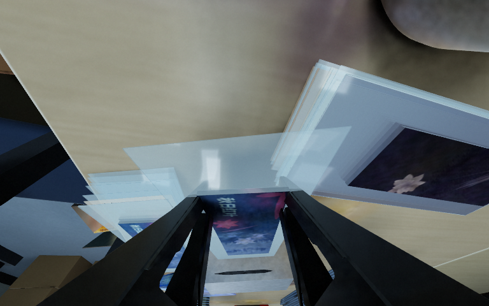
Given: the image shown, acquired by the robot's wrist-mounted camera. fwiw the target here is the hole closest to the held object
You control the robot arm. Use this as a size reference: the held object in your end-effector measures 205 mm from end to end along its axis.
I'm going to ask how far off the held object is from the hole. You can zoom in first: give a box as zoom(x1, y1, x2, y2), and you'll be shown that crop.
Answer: zoom(80, 20, 360, 300)
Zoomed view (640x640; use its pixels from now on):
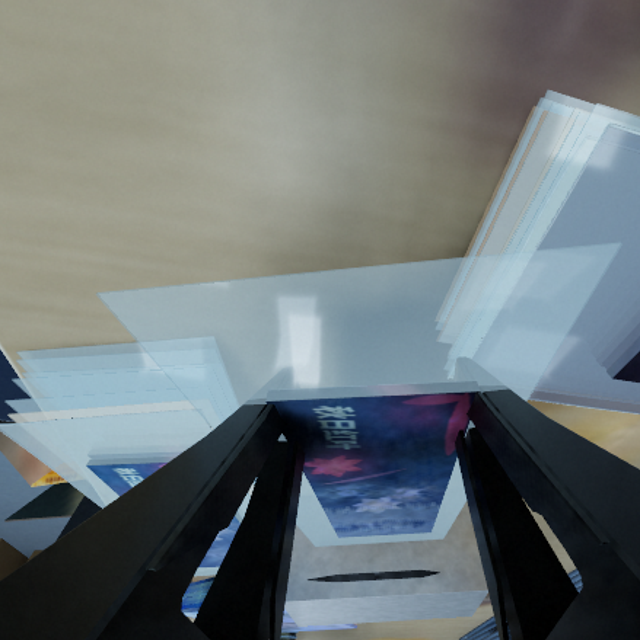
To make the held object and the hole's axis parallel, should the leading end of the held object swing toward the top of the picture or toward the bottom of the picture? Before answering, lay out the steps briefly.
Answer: Leading end at (379, 542)
50 mm back along its center line: (377, 521)
If it were straight, that would be at (378, 505)
The difference has a component of 15.3 px toward the bottom of the picture
At about 2.29 px/mm, that's 15.3 / 2.29 = 6.7 mm
Its rear end leans asin(6.7 / 50) = 8° that way, so its leading end points toward the top of the picture
Answer: down
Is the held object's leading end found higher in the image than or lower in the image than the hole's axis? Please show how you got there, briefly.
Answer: Leading end at (379, 542), hole at (373, 576)
Gap along the axis ≈ 11.3 mm
Pushed straight in, it lands at (379, 549)
Its miss has a component of 26.7 px toward the top of the picture
Scale that way ≈ 2.09 px/mm
Offset = 26.7 / 2.09 = 12.8 mm
Answer: higher
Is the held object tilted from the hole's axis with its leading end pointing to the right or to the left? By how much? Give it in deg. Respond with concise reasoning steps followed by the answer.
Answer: Leading end at (379, 542)
50 mm back along its center line: (377, 521)
If it were straight, that would be at (378, 505)
The difference has a component of 0.8 px to the left
At about 2.07 px/mm, that's 0.8 / 2.07 = 0.4 mm
Its rear end leans asin(0.4 / 50) = 0° that way
Answer: 0°
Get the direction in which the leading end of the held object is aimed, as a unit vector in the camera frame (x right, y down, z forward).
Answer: [0.02, 0.71, 0.70]
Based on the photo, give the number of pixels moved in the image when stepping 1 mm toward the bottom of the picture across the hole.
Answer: 2.2
